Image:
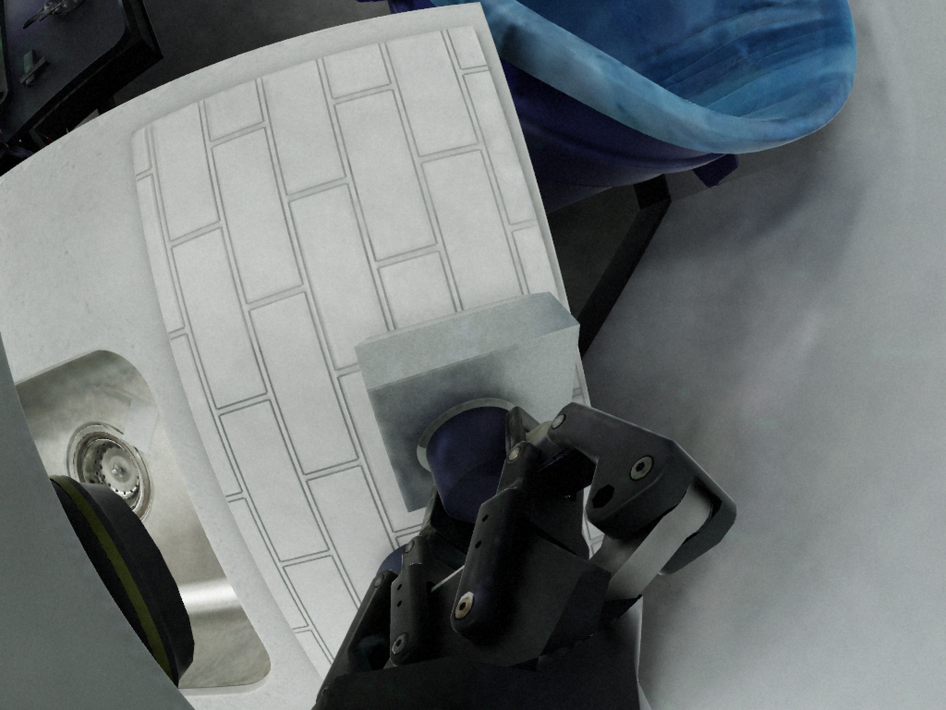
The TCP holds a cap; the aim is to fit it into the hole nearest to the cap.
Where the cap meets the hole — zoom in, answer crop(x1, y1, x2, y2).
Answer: crop(400, 370, 580, 550)
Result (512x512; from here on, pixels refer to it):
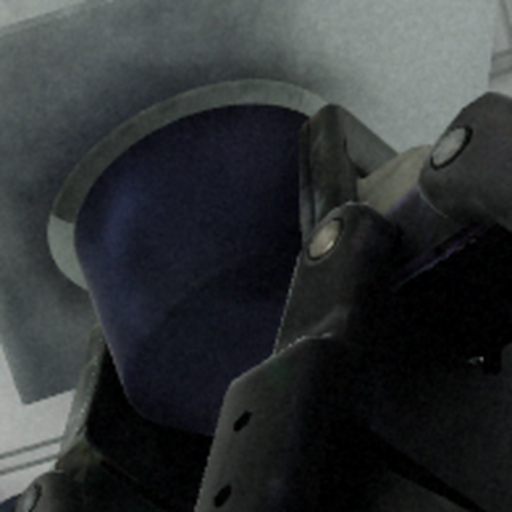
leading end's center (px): [209, 206]
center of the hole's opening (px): [200, 197]
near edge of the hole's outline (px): [153, 104]
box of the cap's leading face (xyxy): [71, 99, 339, 299]
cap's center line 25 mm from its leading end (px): [268, 333]
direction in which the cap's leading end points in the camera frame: [-0.32, -0.58, 0.75]
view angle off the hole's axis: 53 degrees
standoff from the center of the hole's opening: 1.3 mm
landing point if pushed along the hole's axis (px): [206, 200]
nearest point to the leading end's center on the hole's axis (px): [203, 204]
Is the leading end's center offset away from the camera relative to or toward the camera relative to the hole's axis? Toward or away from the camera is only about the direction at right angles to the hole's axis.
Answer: away
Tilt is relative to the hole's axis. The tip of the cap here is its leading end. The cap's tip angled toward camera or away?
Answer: away
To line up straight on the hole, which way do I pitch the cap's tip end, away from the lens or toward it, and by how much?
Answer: Toward the lens, 3°
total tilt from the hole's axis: 3 degrees
